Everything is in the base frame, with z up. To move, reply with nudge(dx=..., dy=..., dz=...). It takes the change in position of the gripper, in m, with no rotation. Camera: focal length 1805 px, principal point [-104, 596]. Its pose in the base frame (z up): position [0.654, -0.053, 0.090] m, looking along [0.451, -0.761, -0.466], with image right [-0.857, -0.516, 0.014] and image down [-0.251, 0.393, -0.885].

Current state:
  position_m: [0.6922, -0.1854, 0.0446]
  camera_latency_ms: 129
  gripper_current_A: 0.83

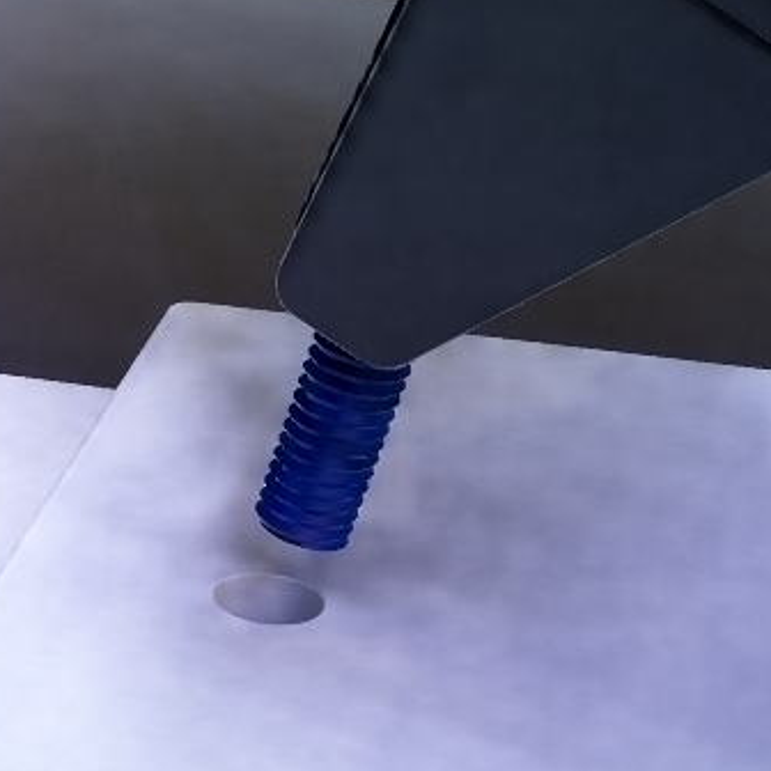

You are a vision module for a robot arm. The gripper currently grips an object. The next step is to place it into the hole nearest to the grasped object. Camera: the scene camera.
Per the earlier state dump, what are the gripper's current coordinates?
[0.6922, -0.1854, 0.0446]
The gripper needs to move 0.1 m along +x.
nudge(dx=0.1000, dy=0.0000, dz=0.0000)
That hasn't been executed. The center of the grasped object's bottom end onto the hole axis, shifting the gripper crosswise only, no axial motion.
nudge(dx=0.0011, dy=0.0026, dz=0.0000)
